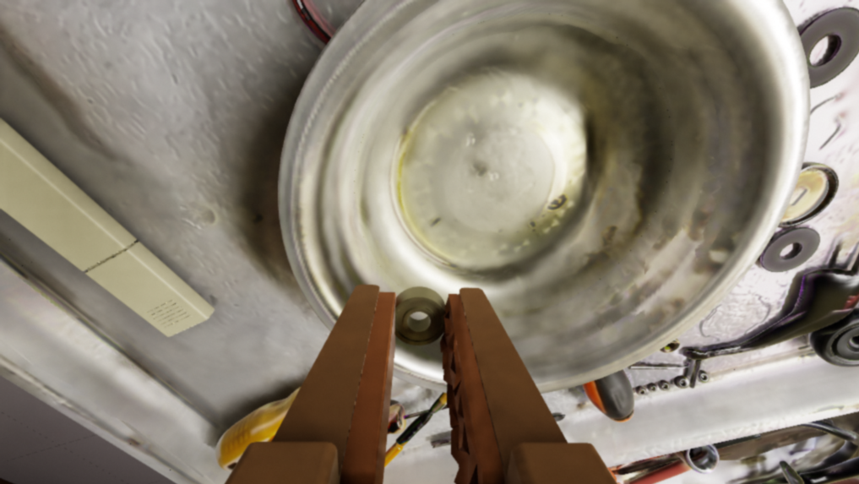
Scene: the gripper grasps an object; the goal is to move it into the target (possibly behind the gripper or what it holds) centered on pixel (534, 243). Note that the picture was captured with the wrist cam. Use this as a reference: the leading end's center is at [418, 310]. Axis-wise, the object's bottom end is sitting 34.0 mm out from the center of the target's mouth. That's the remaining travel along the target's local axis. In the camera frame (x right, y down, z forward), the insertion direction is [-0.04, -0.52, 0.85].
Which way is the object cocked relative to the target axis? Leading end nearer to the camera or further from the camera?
further
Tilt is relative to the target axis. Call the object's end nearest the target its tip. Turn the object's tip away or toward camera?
toward
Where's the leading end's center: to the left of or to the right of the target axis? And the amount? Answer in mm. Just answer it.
left, 29 mm
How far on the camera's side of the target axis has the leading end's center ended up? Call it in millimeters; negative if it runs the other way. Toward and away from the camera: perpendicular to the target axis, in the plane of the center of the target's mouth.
17
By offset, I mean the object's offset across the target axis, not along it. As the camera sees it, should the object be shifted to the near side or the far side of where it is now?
the far side
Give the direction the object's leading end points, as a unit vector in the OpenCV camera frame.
[-0.04, -0.35, 0.94]
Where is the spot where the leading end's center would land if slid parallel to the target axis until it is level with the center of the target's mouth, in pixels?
[417, 224]
